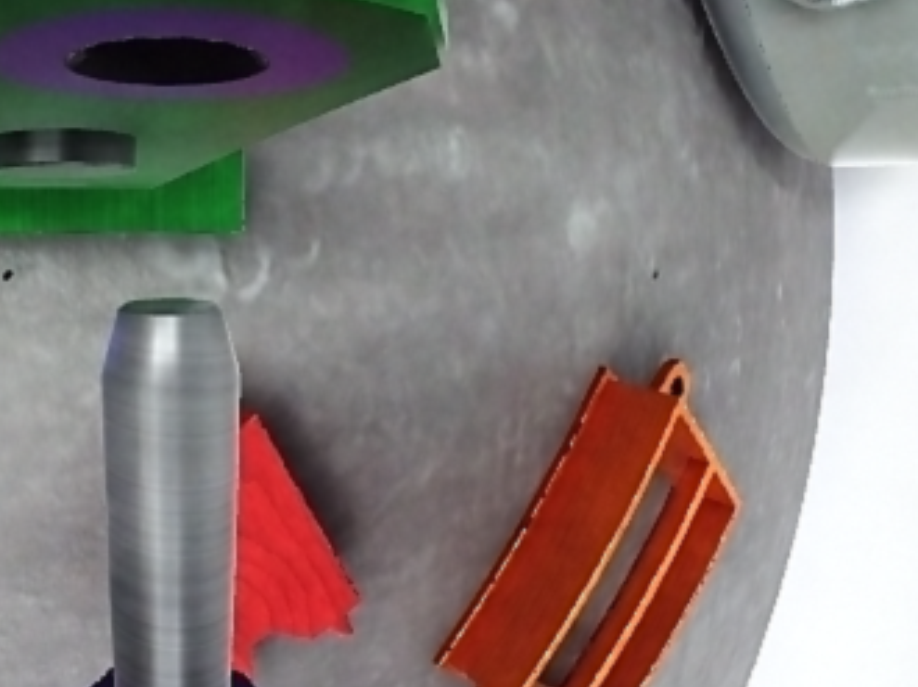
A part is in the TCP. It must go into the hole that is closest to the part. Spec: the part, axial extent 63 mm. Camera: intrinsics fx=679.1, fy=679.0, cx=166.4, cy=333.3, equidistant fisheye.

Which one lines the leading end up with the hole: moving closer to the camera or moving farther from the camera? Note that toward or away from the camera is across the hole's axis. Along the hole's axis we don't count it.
Closer
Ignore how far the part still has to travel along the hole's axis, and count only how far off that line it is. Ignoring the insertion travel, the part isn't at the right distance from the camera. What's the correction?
Bring it closer to the camera.
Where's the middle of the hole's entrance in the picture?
[166, 62]
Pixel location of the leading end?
[169, 303]
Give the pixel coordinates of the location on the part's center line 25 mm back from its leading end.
[172, 670]
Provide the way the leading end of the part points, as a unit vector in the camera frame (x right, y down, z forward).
[-0.01, -0.99, -0.16]
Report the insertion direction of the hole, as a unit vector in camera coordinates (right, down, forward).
[-0.01, -0.99, -0.17]
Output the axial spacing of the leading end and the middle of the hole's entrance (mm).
12.7 mm
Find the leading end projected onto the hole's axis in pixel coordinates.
[168, 315]
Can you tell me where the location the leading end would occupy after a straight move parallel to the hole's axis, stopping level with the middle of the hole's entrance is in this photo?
[168, 80]
